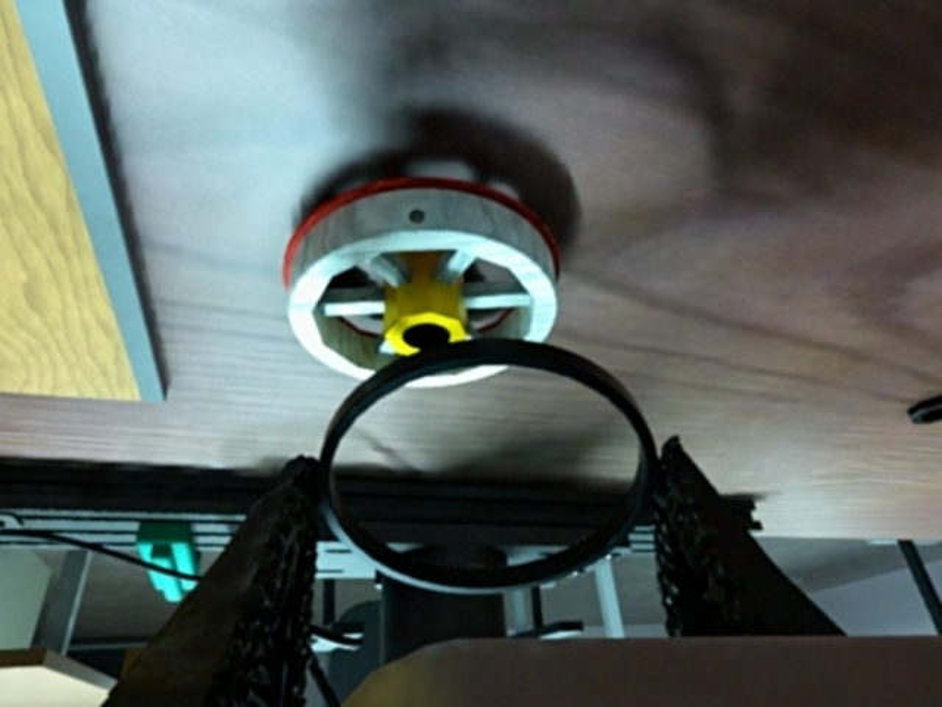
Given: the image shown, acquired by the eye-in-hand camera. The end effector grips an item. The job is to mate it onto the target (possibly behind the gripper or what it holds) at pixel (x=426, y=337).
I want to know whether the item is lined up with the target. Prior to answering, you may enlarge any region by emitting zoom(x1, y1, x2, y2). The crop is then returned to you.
zoom(210, 157, 760, 707)
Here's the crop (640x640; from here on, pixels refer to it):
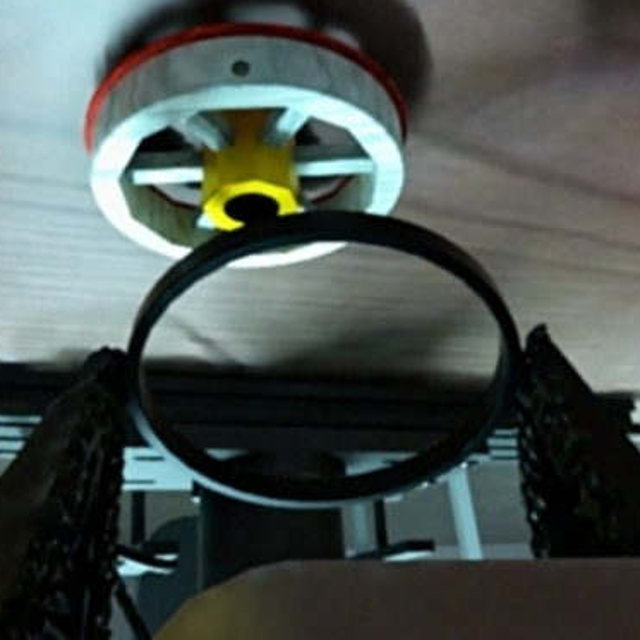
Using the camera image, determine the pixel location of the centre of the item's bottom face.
(322, 367)
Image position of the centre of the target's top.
(252, 209)
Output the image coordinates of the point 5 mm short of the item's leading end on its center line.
(323, 388)
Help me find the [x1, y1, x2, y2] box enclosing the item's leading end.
[128, 209, 513, 483]
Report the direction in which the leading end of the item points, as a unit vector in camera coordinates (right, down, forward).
[-0.04, -0.57, 0.82]
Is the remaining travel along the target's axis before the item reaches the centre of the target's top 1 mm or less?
No
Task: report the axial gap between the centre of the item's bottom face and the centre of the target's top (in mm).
33.5 mm
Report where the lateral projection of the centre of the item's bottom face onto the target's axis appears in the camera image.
(258, 362)
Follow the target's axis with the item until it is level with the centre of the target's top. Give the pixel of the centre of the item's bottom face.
(308, 219)
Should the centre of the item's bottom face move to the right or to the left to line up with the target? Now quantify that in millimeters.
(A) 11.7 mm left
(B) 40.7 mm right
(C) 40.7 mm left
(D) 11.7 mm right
A
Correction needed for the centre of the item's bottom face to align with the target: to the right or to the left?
Left
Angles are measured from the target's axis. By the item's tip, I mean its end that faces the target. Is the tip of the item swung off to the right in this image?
Yes.
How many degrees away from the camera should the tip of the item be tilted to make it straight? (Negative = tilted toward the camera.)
-23.3°
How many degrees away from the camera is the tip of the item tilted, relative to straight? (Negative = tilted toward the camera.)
23.3°
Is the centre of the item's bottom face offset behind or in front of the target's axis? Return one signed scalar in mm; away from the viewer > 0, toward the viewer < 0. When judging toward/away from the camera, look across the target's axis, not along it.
5.3
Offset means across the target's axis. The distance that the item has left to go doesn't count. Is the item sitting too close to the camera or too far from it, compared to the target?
Too far
